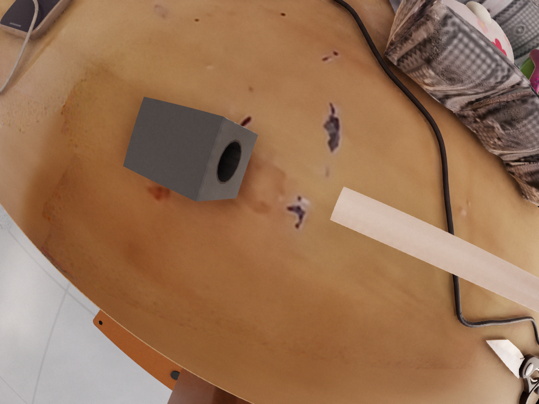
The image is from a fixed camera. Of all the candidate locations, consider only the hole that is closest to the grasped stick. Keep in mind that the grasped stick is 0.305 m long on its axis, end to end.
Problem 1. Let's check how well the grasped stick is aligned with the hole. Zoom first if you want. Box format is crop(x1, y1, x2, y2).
crop(160, 20, 460, 320)
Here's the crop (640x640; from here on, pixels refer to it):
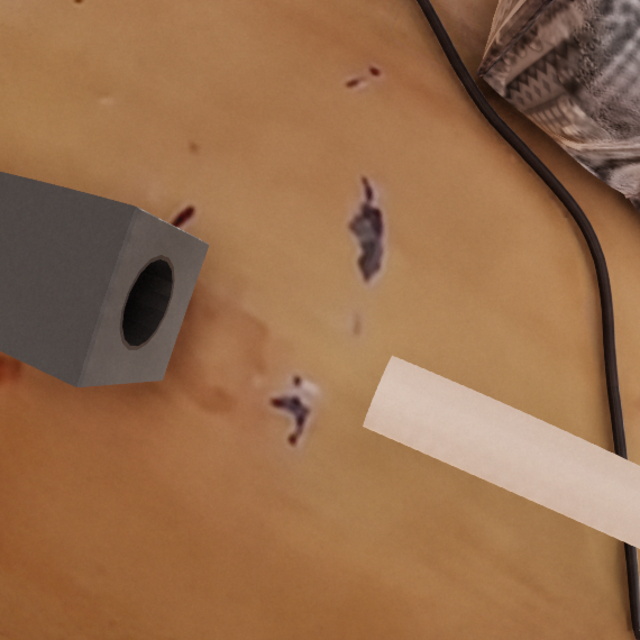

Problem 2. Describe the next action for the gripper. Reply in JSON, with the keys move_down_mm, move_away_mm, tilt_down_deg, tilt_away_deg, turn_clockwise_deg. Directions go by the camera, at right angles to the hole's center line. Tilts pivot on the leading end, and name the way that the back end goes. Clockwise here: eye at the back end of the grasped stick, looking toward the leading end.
{"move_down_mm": 0.0, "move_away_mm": -0.2, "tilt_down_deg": 0, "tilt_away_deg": 0, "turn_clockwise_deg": 0}

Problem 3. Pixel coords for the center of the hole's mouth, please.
(148, 303)

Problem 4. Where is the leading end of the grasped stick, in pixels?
(377, 390)

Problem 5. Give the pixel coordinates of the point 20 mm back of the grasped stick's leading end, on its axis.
(507, 442)

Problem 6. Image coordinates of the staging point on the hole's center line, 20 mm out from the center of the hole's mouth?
(264, 346)

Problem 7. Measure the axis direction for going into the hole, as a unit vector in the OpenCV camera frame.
[-0.89, -0.37, 0.27]

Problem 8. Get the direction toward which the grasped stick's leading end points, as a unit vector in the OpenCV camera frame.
[-0.89, -0.36, 0.28]

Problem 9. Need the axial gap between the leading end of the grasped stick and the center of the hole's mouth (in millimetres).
37.5

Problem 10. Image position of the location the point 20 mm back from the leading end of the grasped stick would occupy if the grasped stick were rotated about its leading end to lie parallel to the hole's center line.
(507, 443)

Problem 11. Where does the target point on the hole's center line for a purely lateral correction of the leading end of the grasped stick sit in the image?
(376, 390)

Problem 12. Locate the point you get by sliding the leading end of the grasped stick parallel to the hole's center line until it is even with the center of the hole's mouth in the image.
(149, 303)
